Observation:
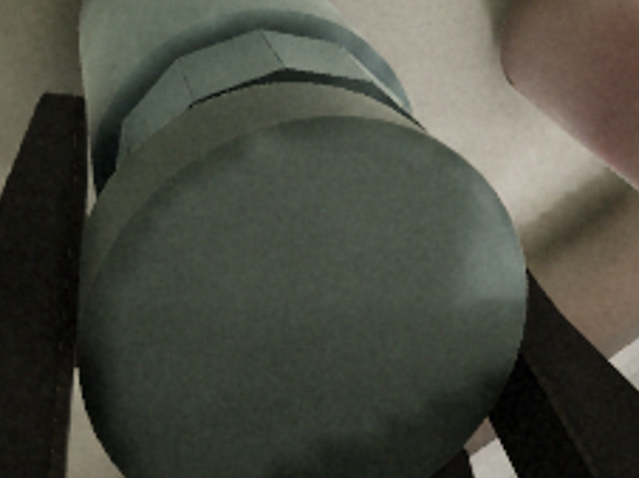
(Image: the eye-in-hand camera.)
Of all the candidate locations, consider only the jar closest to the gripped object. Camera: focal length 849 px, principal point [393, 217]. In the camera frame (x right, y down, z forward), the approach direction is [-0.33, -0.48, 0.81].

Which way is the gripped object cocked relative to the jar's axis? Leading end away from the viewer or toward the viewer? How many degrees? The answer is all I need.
away, 7 degrees
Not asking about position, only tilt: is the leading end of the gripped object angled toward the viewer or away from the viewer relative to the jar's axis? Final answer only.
away
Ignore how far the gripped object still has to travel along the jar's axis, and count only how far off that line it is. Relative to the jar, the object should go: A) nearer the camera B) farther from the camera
A
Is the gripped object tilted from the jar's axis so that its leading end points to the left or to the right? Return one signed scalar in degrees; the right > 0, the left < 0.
-4
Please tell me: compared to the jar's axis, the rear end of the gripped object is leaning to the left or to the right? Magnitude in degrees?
right, 4 degrees
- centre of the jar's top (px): [292, 226]
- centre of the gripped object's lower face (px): [283, 275]
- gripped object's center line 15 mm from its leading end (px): [324, 343]
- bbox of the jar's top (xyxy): [121, 70, 444, 357]
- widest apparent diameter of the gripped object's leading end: 403 px
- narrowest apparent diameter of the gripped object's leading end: 351 px
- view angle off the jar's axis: 33 degrees
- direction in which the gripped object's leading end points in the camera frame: [-0.36, -0.35, 0.86]
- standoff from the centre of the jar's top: 4.8 mm
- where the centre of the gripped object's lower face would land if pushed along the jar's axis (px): [273, 252]
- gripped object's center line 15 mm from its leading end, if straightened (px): [320, 363]
